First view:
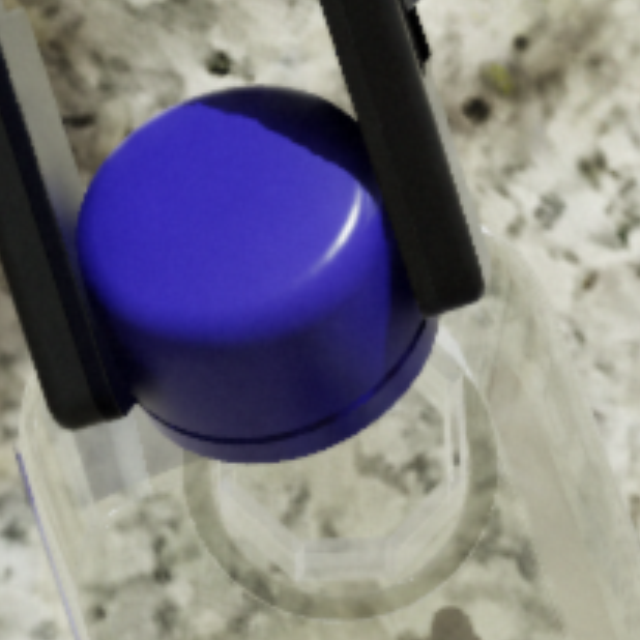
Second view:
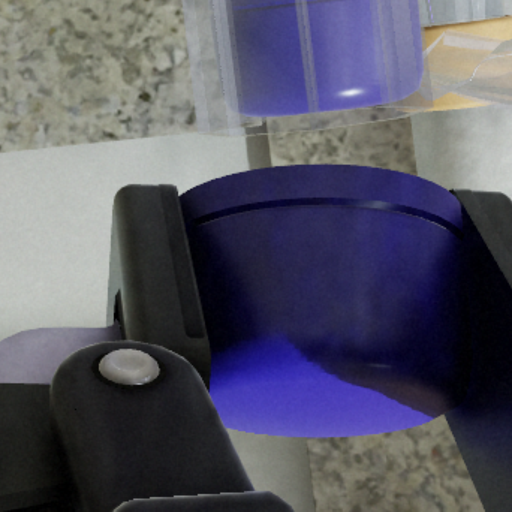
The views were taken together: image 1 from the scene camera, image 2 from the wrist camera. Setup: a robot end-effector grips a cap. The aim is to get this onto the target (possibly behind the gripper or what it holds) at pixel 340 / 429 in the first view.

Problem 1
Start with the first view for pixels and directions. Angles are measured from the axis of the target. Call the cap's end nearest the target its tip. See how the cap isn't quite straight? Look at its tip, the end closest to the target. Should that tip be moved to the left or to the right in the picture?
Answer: Left
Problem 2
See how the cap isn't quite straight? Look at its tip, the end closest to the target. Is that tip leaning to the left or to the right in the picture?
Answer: Right
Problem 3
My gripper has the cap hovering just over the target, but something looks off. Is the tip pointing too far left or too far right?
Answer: Too far right.
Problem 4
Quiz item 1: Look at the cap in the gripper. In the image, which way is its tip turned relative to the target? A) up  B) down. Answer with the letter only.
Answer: B
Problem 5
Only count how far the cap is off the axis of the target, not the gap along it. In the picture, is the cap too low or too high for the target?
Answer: It's too high in the picture.
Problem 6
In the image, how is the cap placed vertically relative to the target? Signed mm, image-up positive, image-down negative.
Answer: +8 mm
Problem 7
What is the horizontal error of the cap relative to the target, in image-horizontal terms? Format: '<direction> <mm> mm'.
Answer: left 5 mm
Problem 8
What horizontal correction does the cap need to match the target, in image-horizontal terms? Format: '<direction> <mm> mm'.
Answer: right 5 mm
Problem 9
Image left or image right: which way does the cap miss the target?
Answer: Image left
